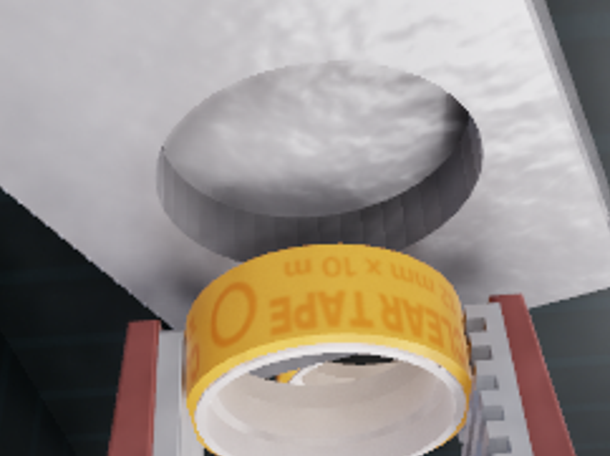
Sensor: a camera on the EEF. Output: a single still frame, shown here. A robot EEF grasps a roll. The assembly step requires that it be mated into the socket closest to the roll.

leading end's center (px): (321, 325)
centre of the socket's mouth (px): (317, 180)
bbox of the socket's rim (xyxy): [156, 62, 482, 269]
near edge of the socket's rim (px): (308, 62)
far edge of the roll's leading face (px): (327, 393)
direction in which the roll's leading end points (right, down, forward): [0.00, -0.84, 0.54]
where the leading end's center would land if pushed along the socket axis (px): (318, 284)
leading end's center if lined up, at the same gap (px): (320, 225)
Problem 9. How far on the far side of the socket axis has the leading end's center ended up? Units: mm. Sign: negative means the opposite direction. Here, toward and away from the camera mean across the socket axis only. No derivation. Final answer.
+21.3
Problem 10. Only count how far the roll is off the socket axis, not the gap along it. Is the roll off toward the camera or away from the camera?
away from the camera
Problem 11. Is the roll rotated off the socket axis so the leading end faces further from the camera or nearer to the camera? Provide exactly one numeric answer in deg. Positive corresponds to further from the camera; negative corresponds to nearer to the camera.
+4
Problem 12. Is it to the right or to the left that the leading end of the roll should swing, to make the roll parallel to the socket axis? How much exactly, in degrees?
0°
